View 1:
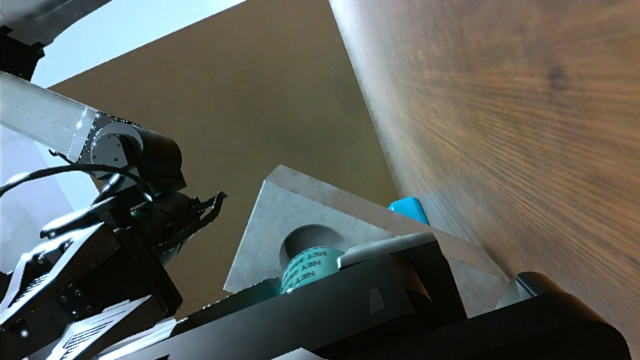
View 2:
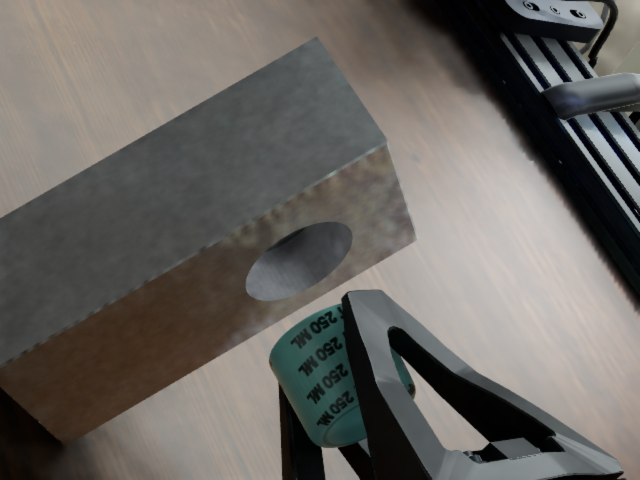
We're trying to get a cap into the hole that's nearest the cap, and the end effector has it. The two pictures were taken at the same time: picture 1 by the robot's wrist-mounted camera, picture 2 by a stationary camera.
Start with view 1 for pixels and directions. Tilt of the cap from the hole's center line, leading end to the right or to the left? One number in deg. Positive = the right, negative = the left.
-3

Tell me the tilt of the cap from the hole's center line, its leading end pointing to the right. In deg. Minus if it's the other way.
-3
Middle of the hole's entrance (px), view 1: [315, 258]
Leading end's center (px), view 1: [323, 283]
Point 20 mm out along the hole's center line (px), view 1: [311, 278]
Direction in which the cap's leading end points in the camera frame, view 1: [0.02, -0.21, 0.98]
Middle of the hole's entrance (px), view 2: [299, 262]
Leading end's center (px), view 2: [321, 333]
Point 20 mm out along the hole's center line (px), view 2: [332, 316]
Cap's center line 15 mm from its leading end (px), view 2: [345, 378]
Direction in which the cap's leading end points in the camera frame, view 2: [-0.43, -0.78, 0.45]
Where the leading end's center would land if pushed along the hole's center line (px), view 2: [284, 273]
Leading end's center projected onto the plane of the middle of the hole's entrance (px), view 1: [326, 260]

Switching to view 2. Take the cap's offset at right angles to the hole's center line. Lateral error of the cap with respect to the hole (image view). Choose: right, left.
Left

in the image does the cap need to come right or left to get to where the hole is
right
